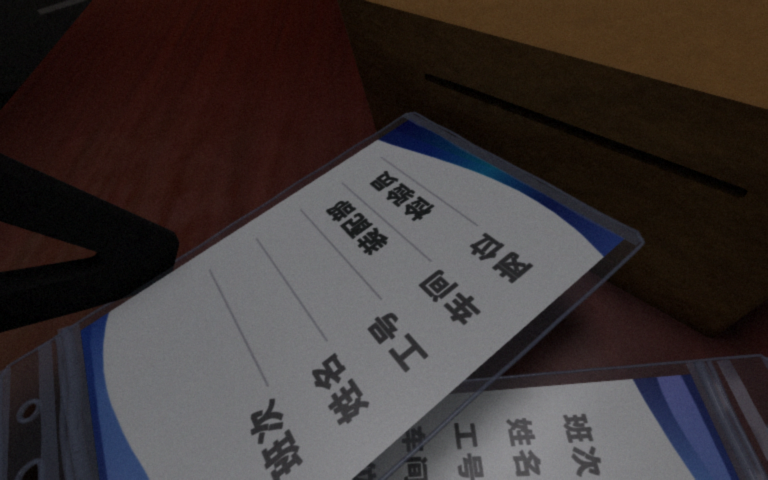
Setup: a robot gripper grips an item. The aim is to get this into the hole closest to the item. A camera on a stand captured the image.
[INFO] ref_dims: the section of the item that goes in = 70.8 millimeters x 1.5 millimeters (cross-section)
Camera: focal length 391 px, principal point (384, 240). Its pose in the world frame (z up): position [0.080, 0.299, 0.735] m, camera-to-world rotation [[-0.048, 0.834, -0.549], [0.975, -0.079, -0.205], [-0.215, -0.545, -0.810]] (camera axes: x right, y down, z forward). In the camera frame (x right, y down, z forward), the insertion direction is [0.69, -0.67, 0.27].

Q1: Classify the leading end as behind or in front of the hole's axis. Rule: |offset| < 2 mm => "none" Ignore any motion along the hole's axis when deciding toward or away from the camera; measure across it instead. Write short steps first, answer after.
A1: Leading end at (502, 159), hole at (549, 121)
Gap along the axis ≈ 7.3 mm
Pushed straight in, it lands at (521, 140)
Its miss has a component of 32.6 px away from the viewer
Scale that way ≈ 3.16 px/mm
Offset = 32.6 / 3.16 = 10.3 mm
Answer: Behind
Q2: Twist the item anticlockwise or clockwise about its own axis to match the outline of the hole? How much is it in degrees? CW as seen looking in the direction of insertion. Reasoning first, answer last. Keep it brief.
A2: Across its leading end, its midline runs from (413, 111) to (646, 235)
Matched to the hole, that would run from (411, 102) to (641, 245)
So it's rolled about 5° anticlockwise
Answer: 5° clockwise
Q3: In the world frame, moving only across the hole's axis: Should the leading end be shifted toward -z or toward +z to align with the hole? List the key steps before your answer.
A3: Move to the right ≈ 1.7 mm, along [0.59, 0.66, -0.47]
Move away from the viewer ≈ -10.3 mm, along [-0.31, -0.35, -0.89]
z: 1.7 × -0.47 + -10.3 × -0.89 = 8.4 mm
Answer: +z
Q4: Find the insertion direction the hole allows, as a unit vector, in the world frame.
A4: [-0.74, 0.67, 0.00]
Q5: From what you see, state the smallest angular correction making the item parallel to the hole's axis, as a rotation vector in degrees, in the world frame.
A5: [2, 2, 8]
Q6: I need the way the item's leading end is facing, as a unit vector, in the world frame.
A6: [-0.64, 0.77, -0.05]
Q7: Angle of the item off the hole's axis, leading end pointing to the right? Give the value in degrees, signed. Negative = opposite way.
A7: 9
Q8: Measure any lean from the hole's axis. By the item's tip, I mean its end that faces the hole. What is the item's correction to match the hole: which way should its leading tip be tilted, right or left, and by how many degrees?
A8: Left, 9 degrees
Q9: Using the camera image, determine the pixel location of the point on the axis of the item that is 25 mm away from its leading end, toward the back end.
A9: (421, 218)
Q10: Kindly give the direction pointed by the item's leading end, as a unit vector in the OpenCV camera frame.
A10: [0.79, -0.57, 0.24]
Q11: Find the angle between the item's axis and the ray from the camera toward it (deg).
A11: 56
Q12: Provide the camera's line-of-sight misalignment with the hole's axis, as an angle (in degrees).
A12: 47
